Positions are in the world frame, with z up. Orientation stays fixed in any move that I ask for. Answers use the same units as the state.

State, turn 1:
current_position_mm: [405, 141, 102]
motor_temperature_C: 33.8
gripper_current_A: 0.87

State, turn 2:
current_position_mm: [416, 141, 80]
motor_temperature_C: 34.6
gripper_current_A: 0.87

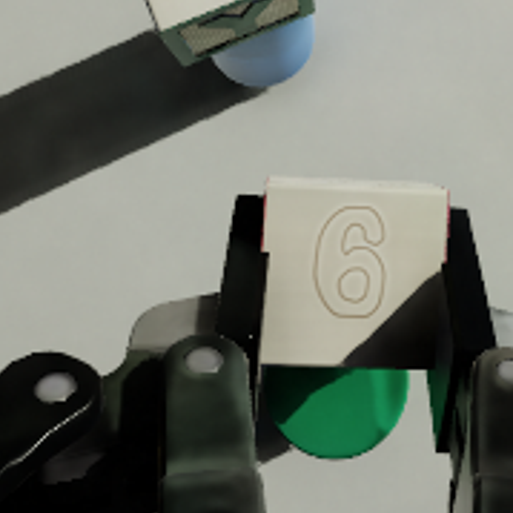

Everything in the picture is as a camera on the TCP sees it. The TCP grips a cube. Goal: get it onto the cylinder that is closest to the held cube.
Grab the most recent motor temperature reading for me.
34.6 C

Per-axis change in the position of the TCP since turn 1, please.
[11, 0, -22]

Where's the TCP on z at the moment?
80

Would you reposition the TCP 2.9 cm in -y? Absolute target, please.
[416, 112, 80]
